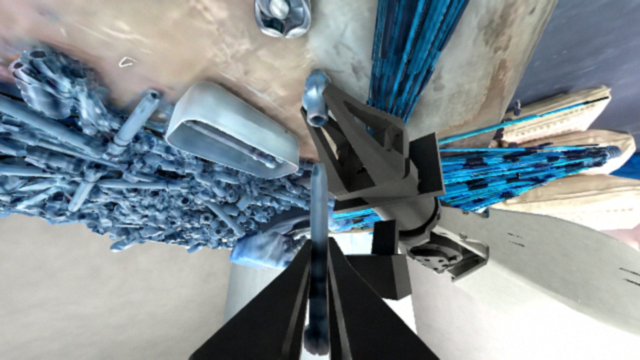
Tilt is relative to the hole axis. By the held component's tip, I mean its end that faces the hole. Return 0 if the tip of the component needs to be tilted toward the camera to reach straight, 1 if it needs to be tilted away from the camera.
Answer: 1
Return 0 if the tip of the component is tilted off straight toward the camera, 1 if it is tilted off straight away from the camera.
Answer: 0
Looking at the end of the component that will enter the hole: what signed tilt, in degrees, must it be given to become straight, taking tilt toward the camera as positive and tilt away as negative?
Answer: -8.2°
